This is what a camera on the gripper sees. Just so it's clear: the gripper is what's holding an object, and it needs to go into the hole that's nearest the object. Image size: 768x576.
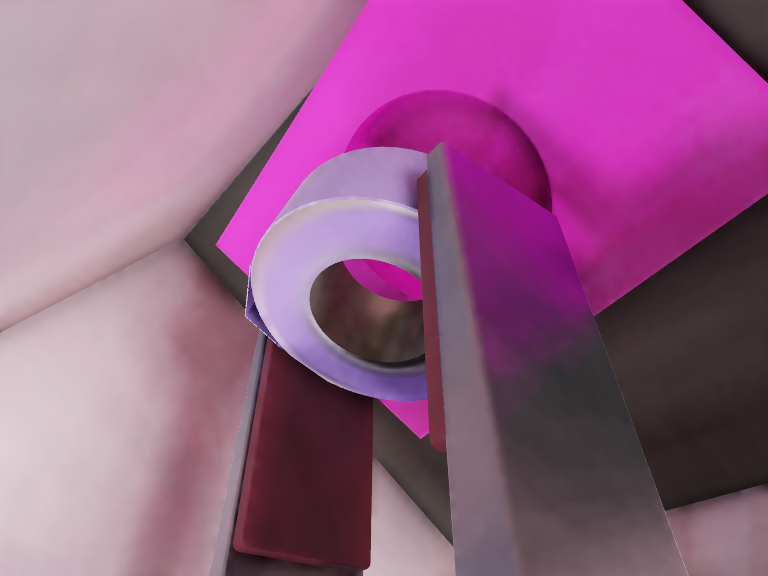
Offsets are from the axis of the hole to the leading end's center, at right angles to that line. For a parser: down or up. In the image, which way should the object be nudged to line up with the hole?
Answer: up

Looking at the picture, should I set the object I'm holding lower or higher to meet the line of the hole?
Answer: higher

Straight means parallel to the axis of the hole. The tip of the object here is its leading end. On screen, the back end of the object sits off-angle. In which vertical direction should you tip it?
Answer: Up

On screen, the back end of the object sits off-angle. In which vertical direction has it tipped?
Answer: Down

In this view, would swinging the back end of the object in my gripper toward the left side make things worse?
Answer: No

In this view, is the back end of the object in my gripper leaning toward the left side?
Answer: No

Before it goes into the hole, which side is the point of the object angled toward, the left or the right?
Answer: It's angled toward the left.

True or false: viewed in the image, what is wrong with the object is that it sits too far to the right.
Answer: False
